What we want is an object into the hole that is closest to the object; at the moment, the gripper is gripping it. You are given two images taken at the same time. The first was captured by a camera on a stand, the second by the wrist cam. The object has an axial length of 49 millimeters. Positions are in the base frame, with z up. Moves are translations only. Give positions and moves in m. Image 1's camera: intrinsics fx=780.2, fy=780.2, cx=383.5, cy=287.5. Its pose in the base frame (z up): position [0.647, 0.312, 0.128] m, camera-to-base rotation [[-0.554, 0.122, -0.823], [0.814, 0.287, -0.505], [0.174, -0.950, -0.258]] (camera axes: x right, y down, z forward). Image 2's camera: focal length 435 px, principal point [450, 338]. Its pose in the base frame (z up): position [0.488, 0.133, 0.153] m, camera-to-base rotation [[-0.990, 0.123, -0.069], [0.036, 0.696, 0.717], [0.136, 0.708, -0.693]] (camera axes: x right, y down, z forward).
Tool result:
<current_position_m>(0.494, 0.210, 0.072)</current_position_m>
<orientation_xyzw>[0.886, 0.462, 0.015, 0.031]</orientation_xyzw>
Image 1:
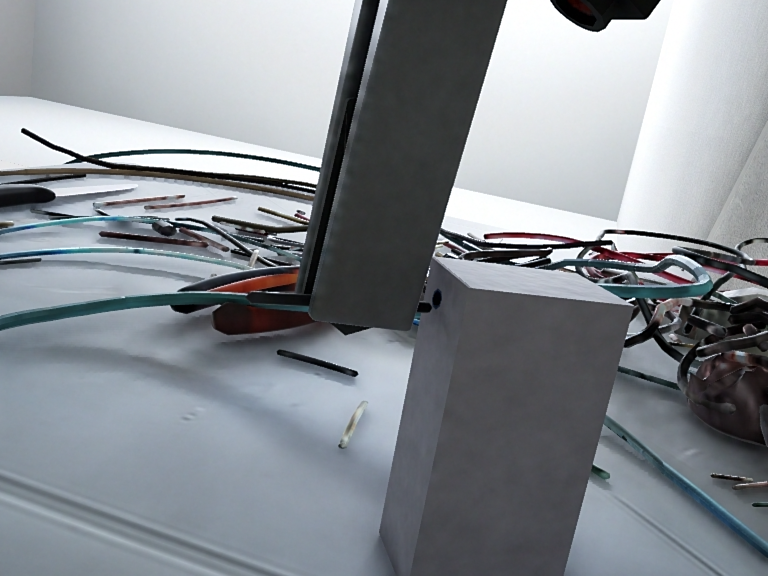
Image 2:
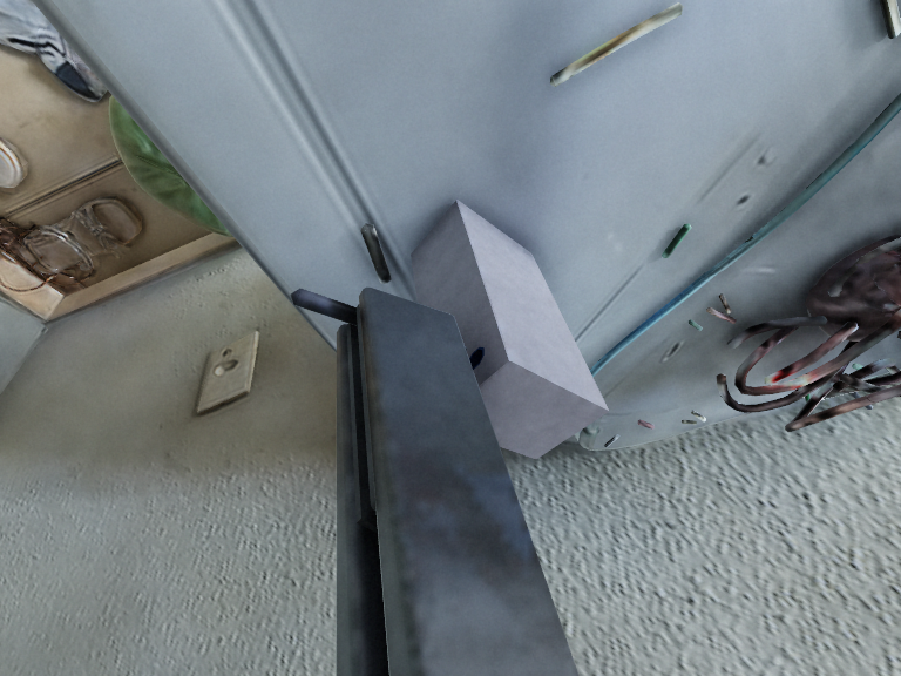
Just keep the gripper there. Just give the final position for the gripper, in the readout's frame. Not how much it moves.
(0.494, 0.210, 0.072)
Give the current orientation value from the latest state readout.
[0.886, 0.462, 0.015, 0.031]
